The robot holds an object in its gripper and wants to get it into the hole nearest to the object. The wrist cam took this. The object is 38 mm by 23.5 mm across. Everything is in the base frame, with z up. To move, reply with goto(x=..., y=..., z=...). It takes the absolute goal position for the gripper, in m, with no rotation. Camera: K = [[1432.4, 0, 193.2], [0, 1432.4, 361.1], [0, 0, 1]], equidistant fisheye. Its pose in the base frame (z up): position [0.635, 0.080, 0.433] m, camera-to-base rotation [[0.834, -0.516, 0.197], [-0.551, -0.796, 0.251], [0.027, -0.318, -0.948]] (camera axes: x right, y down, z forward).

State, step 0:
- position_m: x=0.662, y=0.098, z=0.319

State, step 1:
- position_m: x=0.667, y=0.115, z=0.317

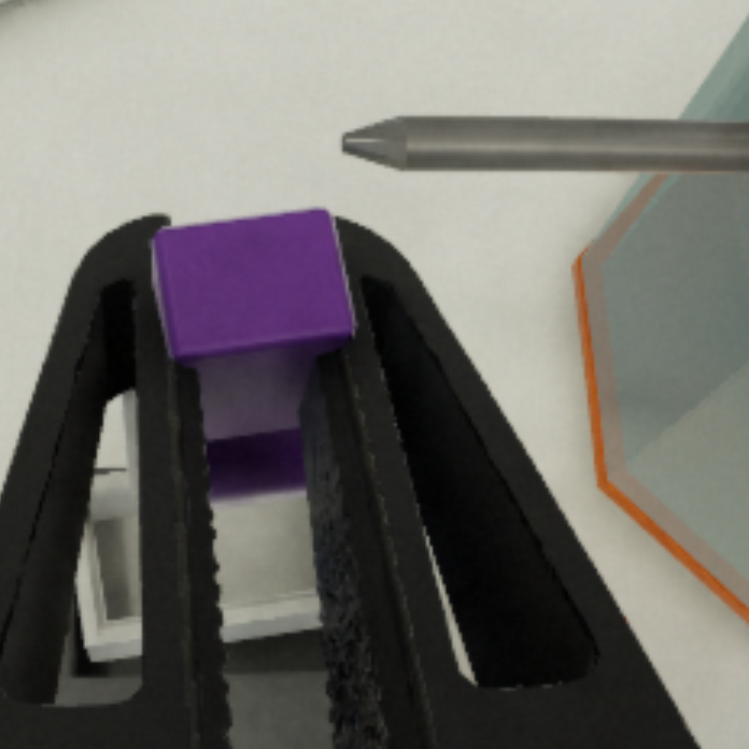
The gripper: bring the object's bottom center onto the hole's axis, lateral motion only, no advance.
goto(x=0.665, y=0.113, z=0.317)
